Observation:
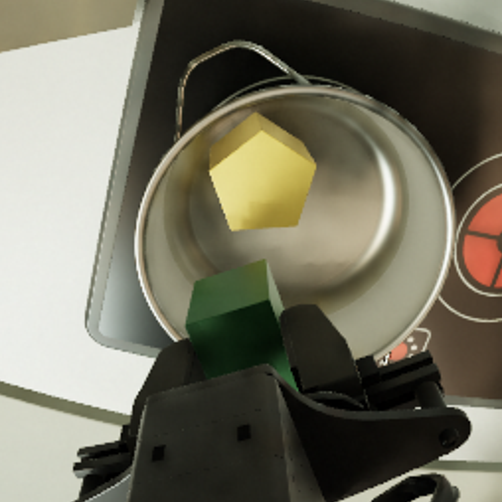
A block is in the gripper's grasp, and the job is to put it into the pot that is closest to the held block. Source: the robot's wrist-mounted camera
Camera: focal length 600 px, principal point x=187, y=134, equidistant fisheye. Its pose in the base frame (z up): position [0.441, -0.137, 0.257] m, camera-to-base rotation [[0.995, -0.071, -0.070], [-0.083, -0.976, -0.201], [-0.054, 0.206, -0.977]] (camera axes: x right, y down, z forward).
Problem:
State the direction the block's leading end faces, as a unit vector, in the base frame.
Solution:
[0.03, -0.08, -1.00]
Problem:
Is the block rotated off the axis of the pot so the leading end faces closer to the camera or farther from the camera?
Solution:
Farther
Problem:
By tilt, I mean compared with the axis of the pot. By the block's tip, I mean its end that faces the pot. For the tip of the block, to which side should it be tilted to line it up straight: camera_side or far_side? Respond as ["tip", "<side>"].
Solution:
["tip", "camera_side"]
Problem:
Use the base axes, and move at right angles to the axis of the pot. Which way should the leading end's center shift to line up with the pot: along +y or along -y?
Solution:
+y
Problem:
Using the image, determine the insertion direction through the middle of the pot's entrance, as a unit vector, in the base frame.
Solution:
[0.00, 0.00, -1.00]
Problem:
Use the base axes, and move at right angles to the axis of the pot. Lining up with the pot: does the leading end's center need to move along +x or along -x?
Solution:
+x
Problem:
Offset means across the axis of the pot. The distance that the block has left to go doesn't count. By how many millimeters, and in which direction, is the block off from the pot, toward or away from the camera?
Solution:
15.9 mm away from the camera
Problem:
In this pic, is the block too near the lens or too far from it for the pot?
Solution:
Too far
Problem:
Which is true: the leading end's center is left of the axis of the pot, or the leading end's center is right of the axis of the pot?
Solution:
Left
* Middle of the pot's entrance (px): x=300, y=250
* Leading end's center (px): x=248, y=317
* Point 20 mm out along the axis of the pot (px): x=308, y=274
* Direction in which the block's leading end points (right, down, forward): [0.09, -0.13, 0.99]
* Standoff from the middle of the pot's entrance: 13.3 mm
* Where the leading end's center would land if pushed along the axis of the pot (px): x=246, y=300
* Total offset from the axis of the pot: 27.9 mm
